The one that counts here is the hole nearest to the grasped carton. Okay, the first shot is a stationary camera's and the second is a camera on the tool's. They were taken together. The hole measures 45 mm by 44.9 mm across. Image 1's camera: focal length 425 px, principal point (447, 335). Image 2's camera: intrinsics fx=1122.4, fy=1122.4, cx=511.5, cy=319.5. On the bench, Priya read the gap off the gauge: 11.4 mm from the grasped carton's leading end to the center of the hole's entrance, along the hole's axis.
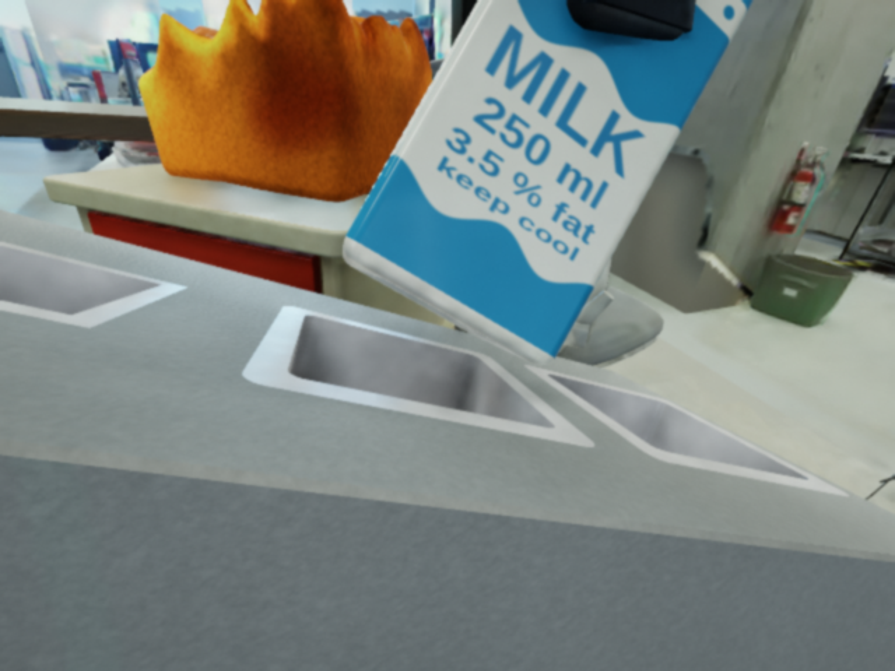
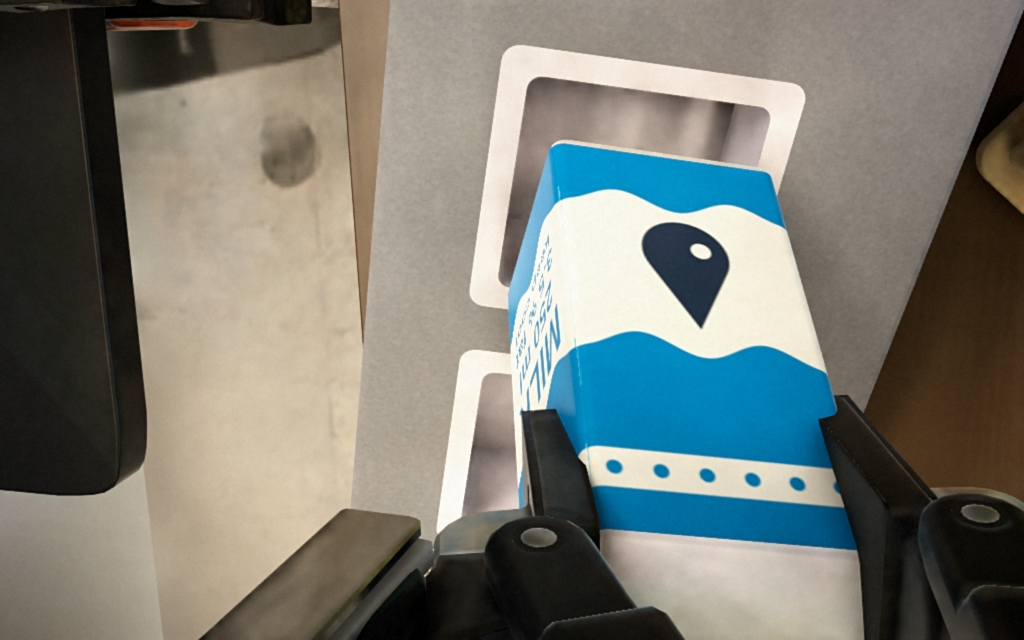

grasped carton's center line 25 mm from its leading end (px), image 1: (489, 198)
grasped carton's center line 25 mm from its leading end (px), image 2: (647, 333)
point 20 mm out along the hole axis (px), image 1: (441, 267)
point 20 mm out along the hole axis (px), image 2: (636, 255)
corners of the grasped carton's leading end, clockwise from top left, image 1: (338, 251), (549, 373), (477, 340), (339, 261)
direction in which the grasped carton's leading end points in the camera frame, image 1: [-0.49, 0.87, 0.00]
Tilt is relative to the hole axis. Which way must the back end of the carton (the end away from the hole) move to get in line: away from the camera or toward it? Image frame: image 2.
Toward it
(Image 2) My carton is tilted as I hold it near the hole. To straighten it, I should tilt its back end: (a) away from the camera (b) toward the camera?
b
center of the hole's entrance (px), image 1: (412, 362)
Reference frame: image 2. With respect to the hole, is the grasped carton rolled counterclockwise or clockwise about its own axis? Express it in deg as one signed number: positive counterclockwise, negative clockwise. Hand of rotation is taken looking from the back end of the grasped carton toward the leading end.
-3
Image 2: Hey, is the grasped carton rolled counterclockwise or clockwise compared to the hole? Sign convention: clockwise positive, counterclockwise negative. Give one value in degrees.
3
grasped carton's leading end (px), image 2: (631, 230)
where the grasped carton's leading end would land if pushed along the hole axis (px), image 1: (411, 362)
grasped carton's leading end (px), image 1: (427, 308)
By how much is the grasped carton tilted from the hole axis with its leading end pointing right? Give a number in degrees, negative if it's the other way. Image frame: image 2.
0
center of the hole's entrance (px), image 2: (628, 202)
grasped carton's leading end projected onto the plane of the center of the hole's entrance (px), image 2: (627, 200)
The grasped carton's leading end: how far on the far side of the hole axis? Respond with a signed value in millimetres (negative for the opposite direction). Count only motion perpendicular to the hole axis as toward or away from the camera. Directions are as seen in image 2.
-0.4
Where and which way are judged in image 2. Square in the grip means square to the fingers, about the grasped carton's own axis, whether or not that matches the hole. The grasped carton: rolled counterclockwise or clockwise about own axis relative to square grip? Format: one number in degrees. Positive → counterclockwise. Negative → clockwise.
-12
